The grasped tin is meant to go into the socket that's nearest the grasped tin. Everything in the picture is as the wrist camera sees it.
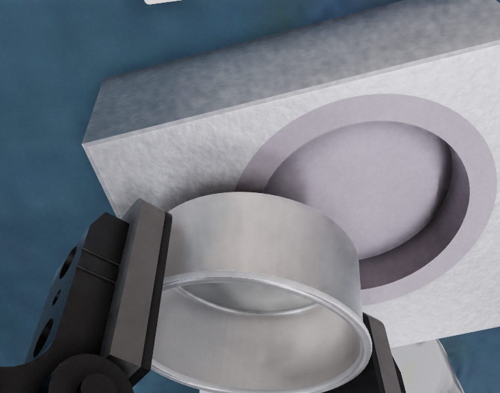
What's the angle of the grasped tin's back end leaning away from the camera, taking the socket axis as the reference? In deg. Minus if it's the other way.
11

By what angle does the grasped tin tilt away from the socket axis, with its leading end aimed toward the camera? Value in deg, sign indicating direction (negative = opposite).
11

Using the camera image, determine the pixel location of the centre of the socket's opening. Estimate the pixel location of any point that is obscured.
[362, 214]

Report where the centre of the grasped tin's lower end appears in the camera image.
[252, 258]

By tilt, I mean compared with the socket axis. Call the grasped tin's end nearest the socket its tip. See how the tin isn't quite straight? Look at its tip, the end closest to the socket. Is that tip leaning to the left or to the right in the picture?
Right

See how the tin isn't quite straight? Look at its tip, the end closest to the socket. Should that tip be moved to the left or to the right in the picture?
Left

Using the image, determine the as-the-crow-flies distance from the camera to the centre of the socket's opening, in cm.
13.7 cm

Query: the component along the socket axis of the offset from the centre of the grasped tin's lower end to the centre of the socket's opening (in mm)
8.8

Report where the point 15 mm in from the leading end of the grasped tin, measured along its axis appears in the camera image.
[245, 318]

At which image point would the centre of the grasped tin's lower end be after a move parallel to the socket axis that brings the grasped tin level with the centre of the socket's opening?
[249, 233]

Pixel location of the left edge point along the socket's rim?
[259, 238]

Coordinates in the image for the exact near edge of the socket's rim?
[348, 124]

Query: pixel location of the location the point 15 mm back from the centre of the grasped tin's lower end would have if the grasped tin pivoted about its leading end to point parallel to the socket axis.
[257, 308]

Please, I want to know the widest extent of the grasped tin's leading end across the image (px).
210

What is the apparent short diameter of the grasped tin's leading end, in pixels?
122

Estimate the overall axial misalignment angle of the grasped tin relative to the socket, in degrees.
16
